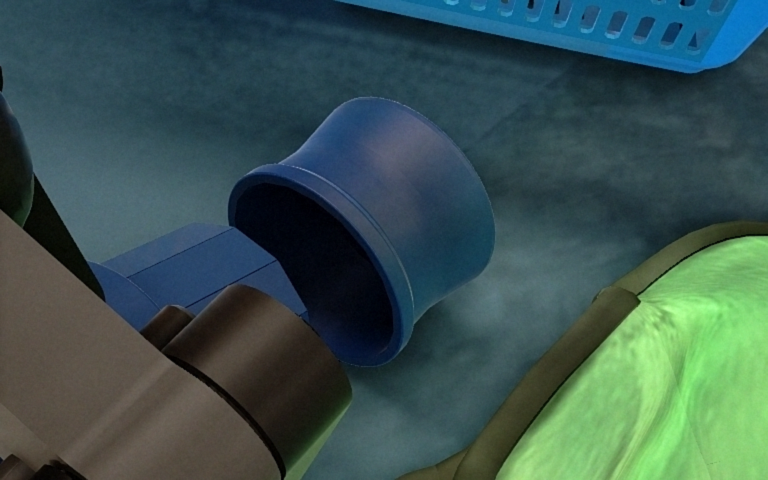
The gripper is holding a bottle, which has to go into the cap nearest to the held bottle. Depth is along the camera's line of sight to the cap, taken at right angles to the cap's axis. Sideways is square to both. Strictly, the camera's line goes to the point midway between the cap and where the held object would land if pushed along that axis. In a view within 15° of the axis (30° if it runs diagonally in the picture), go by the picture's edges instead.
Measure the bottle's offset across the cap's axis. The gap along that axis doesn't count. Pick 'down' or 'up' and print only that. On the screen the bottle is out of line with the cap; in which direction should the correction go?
down
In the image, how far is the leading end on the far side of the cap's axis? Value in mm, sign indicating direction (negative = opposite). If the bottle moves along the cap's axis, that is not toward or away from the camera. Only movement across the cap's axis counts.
1.3
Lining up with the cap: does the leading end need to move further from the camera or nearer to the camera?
Nearer
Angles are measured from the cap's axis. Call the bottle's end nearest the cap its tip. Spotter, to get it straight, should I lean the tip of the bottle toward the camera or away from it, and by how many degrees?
Toward the camera, 16°
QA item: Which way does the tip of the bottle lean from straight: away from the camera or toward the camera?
The tip leans 16° away from the camera.
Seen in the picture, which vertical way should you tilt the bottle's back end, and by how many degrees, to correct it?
Down, 8°
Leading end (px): [231, 323]
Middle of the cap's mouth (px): [311, 273]
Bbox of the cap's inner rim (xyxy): [235, 183, 394, 358]
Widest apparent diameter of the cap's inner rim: 212 px
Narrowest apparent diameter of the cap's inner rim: 104 px
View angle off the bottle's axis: 50°
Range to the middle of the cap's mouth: 22.9 cm
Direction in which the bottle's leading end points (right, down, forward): [0.57, -0.32, 0.76]
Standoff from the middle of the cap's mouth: 20.0 mm
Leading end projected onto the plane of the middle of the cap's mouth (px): [300, 265]
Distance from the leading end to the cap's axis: 3.0 mm
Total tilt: 18°
